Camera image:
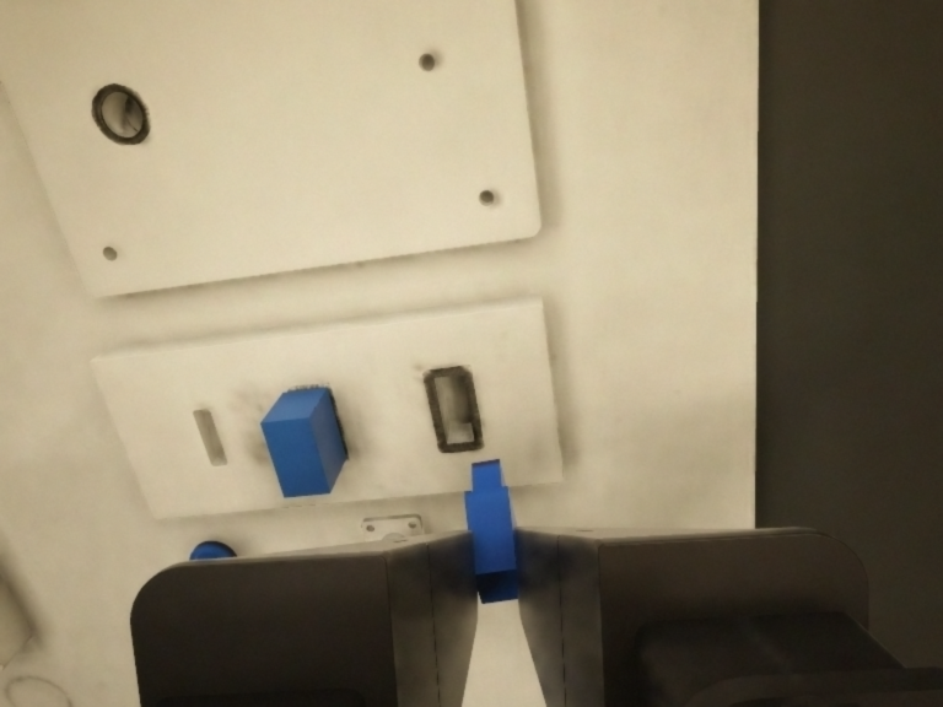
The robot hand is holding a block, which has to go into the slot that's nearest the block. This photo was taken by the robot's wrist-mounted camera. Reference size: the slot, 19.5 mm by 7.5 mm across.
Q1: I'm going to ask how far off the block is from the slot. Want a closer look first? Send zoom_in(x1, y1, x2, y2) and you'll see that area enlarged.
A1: zoom_in(360, 290, 690, 620)
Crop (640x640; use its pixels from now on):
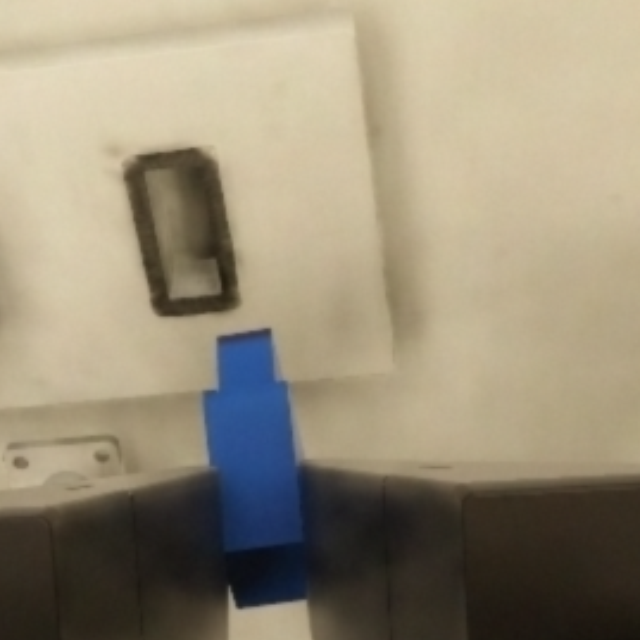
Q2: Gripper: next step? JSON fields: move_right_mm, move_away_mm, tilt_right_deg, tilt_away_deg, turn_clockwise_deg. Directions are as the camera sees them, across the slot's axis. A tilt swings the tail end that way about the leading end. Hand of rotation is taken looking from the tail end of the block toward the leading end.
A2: {"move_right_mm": -11.7, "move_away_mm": -9.8, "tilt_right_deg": -7, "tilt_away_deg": -11, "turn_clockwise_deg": 2}
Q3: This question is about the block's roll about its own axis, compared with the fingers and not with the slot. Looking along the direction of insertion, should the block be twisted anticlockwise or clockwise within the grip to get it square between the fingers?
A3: clockwise
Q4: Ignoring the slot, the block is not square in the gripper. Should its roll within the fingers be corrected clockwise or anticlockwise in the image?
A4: Clockwise
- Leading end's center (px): x=257, y=386
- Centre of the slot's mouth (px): x=183, y=235
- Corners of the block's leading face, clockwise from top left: x=216, y=336, x=270, y=327, x=296, y=433, x=245, y=441
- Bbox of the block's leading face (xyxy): [216, 327, 296, 441]
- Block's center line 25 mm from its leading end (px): x=269, y=563
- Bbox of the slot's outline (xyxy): [141, 164, 223, 302]
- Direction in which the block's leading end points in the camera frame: [-0.02, -0.57, 0.82]
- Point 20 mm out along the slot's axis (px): x=166, y=317
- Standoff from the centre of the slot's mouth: 17.0 mm
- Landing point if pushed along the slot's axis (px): x=263, y=311
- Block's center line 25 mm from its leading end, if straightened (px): x=247, y=528
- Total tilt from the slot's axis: 13 degrees
